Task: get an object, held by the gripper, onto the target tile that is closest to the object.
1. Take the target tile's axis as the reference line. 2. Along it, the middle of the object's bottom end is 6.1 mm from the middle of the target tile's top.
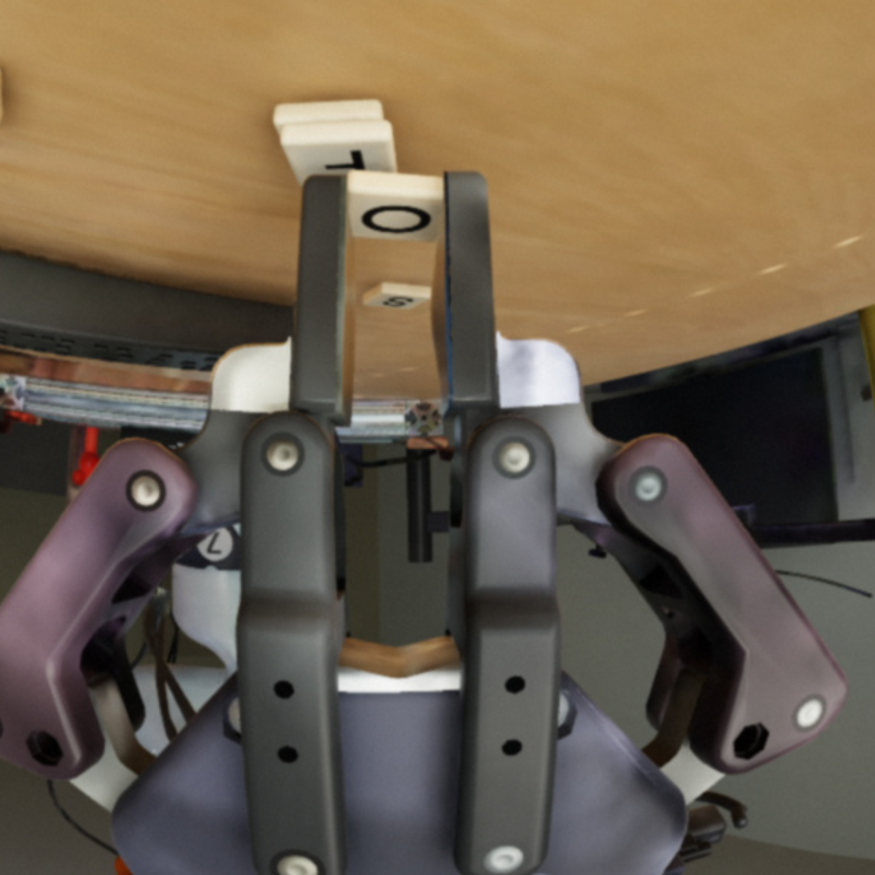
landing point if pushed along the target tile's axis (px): (395, 165)

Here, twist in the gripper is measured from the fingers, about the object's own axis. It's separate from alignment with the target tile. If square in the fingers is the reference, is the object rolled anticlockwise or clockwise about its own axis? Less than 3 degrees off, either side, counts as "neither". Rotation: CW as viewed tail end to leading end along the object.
clockwise
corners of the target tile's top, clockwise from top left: (277, 142), (391, 138), (397, 186), (298, 189)
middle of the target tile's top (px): (341, 166)
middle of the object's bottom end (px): (395, 198)

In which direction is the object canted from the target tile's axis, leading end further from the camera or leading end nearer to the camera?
further

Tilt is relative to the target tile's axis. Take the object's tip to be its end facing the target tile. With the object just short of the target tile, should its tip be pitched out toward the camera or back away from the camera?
Out toward the camera

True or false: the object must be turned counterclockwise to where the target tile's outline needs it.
True

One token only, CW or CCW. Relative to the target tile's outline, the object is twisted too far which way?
CW

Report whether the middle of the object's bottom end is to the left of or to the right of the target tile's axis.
right

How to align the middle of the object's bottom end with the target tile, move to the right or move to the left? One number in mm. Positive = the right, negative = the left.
-9
